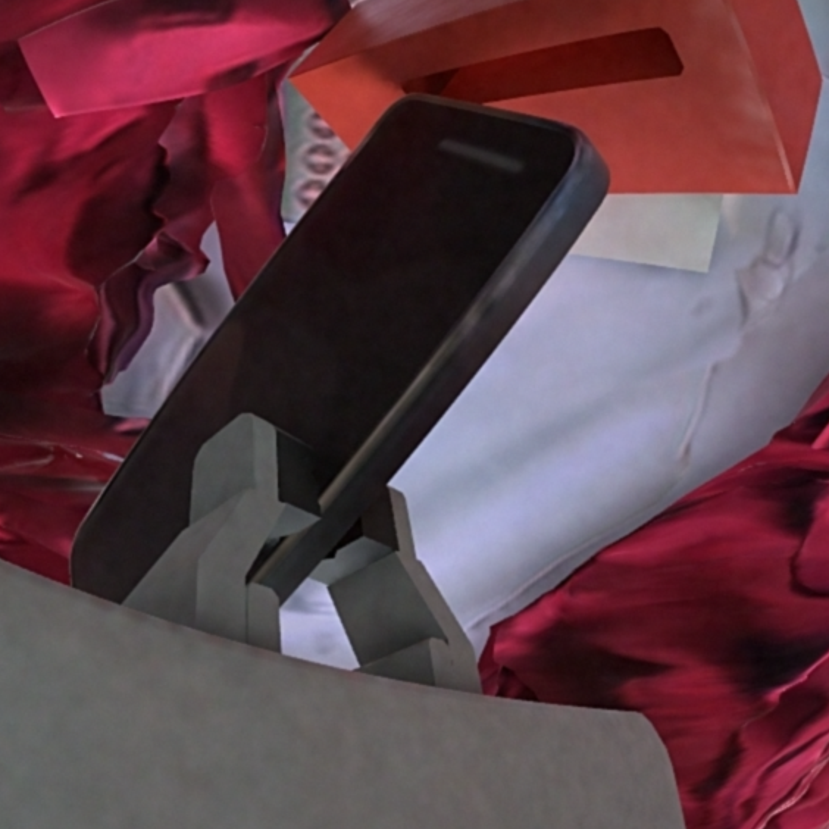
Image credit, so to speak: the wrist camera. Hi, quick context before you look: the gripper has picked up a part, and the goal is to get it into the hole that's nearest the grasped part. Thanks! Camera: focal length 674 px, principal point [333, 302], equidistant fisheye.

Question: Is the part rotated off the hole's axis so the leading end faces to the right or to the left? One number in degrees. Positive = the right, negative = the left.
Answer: 2

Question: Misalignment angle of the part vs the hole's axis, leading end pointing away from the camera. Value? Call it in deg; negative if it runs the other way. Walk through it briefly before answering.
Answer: If it were straight, the part would be seen about 52° from end-on
It's seen about 73° from end-on
Its rear end leans 73 - 52 = 21° further from the camera, so its leading end points nearer to the camera
So: -21

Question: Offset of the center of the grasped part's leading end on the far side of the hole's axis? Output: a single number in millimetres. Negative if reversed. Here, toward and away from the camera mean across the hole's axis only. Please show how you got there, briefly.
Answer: Leading end at [495, 114], hole at [521, 75]
Gap along the axis ≈ 14.4 mm
Pushed straight in, it lands at [522, 75]
Its miss has a component of 0.6 px nearer to the camera
Scale that way ≈ 2.82 px/mm
Offset = 0.6 / 2.82 = 0.2 mm
So: -0.2

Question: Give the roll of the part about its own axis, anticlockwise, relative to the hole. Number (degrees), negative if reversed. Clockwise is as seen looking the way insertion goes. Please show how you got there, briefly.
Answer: Across its leading end, its midline runs from [481, 100] to [508, 129]
Matched to the hole, that would run from [481, 100] to [508, 129]
So it's rolled about 0°
So: 0
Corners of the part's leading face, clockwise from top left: [409, 88], [586, 122], [613, 157], [434, 111]
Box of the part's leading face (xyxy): [409, 88, 613, 157]
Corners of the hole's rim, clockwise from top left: [396, 82], [664, 24], [687, 74], [421, 114]
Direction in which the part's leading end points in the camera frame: [0.60, -0.79, -0.07]
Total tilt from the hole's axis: 21°
